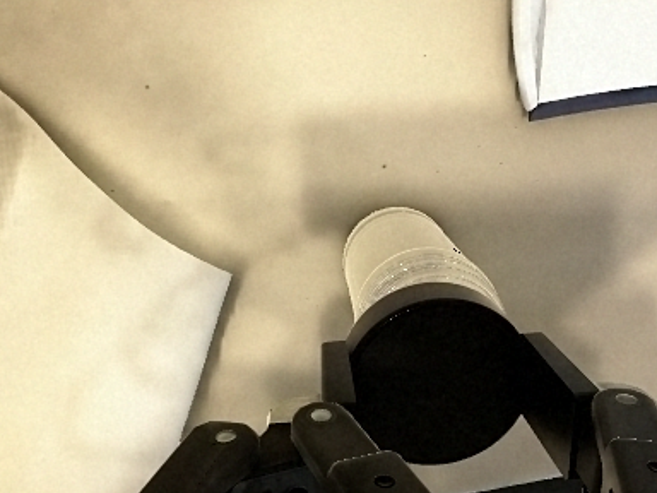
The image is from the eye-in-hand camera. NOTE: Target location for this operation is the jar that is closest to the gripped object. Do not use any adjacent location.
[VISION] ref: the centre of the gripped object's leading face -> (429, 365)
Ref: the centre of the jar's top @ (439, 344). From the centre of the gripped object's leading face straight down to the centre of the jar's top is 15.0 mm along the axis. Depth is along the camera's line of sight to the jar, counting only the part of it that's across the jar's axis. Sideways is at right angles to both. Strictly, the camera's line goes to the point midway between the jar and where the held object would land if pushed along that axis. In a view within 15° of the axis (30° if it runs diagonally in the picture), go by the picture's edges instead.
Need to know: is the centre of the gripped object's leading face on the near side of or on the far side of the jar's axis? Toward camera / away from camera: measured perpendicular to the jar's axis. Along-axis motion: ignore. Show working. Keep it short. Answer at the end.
Leading end at (429, 365), jar at (439, 344)
Gap along the axis ≈ 15.0 mm
Pushed straight on, it lands at (420, 344)
Its miss has a component of 8.3 px to the near side
Scale that way ≈ 3.0 px/mm
Offset = 8.3 / 3.0 = 2.8 mm
So: near side

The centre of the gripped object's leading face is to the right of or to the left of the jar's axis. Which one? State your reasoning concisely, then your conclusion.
Leading end at (429, 365), jar at (439, 344)
Gap along the axis ≈ 15.0 mm
Pushed straight on, it lands at (420, 344)
Its miss has a component of 17.1 px left
Scale that way ≈ 3.32 px/mm
Offset = 17.1 / 3.32 = 5.2 mm
So: left

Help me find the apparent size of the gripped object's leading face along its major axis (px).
179

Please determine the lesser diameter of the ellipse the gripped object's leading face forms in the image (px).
156

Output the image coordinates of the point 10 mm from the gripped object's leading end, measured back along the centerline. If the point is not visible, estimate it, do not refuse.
(436, 382)

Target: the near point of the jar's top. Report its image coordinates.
(410, 283)

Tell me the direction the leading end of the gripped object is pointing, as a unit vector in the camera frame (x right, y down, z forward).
[-0.05, -0.38, 0.92]

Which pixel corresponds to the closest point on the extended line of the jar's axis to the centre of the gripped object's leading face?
(449, 365)

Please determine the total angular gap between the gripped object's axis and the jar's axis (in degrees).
3
